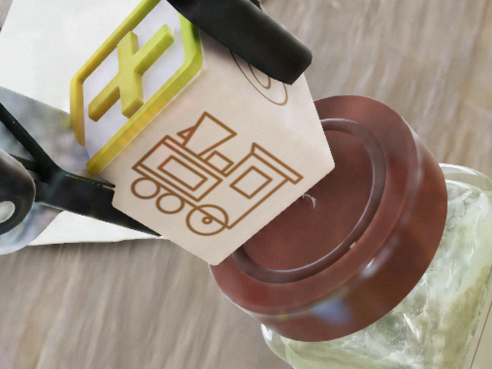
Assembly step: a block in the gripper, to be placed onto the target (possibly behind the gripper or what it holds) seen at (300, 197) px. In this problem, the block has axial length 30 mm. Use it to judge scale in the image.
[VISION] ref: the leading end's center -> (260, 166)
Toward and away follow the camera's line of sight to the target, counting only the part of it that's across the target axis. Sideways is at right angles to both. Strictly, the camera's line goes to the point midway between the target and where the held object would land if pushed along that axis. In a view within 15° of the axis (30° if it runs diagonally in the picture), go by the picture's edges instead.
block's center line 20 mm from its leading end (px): (174, 104)
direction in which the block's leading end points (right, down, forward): [0.68, 0.41, 0.61]
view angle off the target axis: 48°
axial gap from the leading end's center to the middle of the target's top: 9.5 mm
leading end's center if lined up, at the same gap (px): (270, 169)
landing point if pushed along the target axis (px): (290, 194)
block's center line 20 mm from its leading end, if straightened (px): (188, 99)
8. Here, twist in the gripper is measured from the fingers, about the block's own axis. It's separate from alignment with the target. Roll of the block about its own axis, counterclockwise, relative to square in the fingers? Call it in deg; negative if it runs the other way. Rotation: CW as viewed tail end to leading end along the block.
-13
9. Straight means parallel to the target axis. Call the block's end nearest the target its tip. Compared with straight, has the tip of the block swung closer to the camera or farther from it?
closer
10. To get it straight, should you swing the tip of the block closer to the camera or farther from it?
farther
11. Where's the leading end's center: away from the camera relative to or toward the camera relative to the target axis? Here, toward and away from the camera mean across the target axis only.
away
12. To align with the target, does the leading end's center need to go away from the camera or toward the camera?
toward
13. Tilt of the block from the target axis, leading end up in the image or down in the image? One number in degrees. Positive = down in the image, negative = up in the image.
-6
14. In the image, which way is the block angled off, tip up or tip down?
Tip up
